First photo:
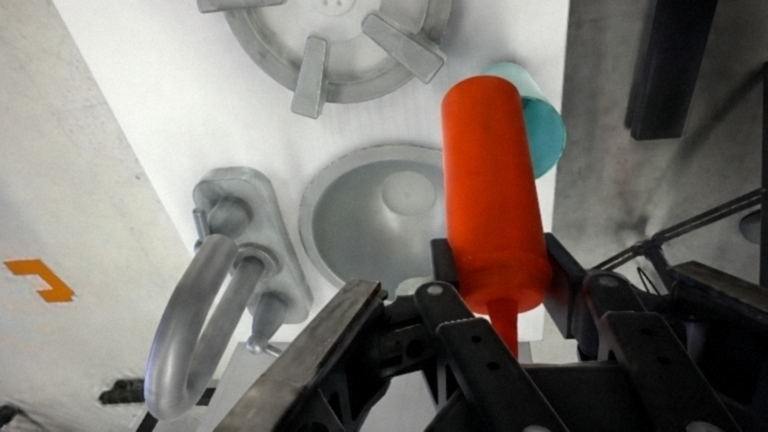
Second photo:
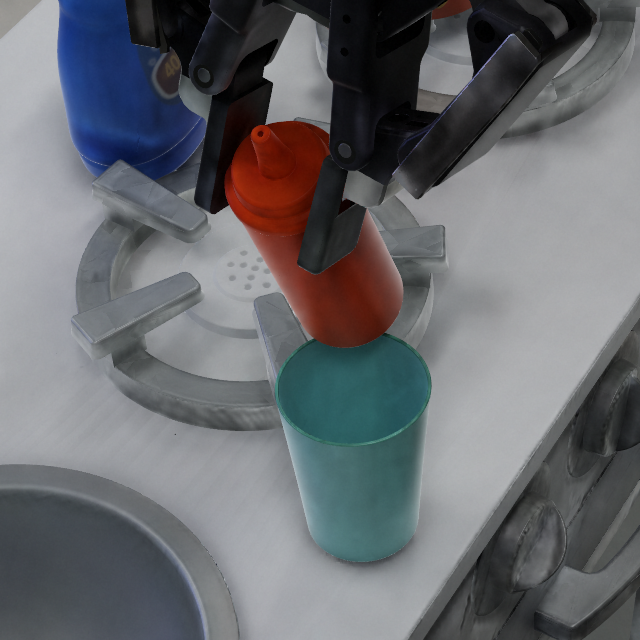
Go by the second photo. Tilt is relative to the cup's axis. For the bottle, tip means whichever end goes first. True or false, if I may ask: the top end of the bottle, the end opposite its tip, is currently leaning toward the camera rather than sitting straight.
True
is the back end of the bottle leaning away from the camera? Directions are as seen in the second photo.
no
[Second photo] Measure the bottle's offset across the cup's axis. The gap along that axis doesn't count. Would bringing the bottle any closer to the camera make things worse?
No
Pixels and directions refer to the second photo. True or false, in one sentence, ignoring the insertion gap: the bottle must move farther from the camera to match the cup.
False, it must not move farther from the camera.
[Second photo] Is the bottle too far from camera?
Yes
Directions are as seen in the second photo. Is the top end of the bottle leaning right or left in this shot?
Left.
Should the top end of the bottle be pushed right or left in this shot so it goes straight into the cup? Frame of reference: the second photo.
Right.
